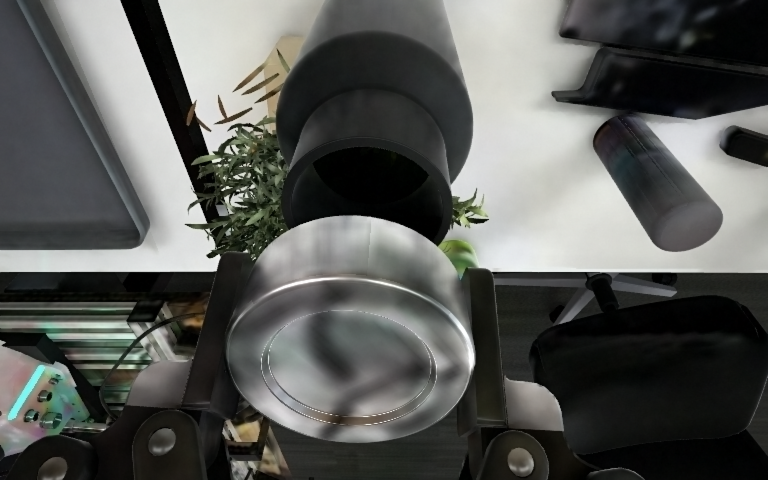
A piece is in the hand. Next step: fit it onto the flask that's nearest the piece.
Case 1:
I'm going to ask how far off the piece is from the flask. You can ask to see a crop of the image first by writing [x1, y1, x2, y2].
[190, 100, 550, 460]
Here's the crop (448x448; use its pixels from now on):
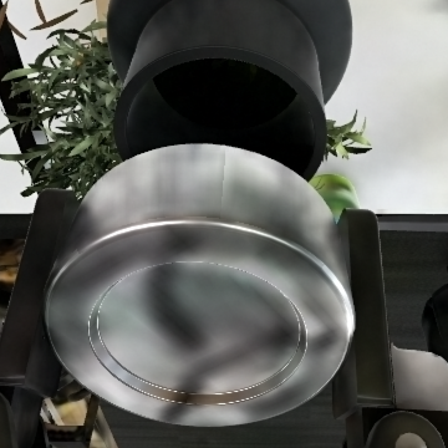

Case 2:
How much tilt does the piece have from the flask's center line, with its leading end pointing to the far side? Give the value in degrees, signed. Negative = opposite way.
+7

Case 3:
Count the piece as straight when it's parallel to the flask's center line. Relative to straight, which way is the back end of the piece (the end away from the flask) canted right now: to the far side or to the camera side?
Camera side

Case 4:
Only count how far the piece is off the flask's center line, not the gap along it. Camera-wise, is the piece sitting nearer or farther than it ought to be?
farther

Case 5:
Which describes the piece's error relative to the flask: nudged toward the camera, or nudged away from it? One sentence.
It's nudged away from the camera.

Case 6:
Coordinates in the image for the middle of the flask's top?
(220, 142)

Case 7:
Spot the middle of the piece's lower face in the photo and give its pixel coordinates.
(206, 255)

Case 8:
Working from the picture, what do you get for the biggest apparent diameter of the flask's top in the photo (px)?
216

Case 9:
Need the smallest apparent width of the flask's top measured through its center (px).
169

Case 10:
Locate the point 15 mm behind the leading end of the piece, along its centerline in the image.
(201, 309)

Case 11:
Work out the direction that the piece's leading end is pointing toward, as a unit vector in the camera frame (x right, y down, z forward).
[0.02, -0.57, 0.82]

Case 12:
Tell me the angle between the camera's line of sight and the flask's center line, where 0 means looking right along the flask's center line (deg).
39

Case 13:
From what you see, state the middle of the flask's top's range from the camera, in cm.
12.7 cm

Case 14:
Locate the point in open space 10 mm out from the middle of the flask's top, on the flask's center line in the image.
(217, 170)

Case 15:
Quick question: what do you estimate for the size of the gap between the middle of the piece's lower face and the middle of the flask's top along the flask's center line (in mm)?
22.9

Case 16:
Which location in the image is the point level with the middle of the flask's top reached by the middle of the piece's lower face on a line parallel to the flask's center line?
(214, 183)
